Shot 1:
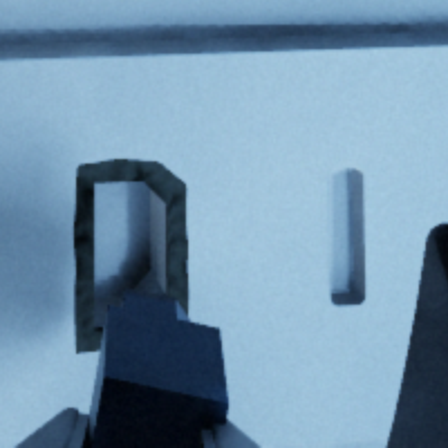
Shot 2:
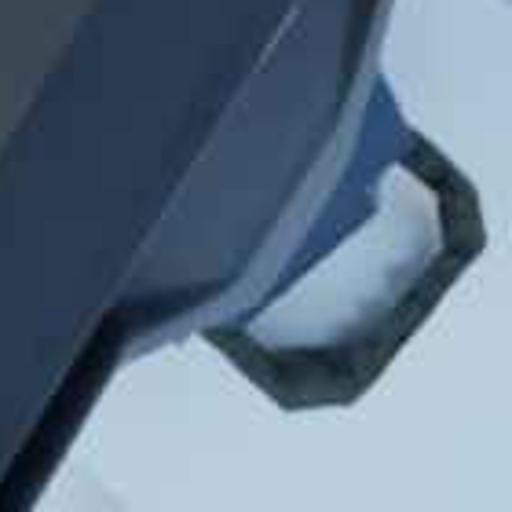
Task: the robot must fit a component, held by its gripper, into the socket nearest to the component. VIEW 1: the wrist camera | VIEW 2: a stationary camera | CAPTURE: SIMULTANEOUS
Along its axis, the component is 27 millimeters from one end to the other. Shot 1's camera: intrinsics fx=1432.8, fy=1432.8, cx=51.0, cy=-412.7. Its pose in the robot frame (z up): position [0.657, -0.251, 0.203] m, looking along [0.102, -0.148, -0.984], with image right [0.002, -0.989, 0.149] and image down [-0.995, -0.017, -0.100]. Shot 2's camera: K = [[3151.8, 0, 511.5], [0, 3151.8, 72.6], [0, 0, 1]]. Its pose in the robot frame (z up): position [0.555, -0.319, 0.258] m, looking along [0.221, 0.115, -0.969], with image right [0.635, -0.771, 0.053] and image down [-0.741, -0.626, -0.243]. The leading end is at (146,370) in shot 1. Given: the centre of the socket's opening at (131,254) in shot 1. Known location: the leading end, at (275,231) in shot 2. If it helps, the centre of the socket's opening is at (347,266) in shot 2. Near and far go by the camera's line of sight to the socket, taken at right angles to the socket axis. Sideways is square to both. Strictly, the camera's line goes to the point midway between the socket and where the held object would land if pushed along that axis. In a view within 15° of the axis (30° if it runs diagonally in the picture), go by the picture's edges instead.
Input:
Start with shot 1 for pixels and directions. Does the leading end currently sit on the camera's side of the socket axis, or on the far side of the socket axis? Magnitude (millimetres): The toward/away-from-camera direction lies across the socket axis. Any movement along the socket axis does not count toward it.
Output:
Far side, 2.6 mm

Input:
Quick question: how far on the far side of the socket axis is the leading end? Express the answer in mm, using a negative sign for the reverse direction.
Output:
2.6
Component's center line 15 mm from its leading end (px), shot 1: (146,439)
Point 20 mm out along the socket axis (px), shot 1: (167,317)
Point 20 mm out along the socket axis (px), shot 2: (348,215)
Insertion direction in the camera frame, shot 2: [-0.05, 0.24, 0.97]
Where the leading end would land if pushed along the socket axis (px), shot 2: (281,287)
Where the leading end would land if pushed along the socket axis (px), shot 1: (109,293)
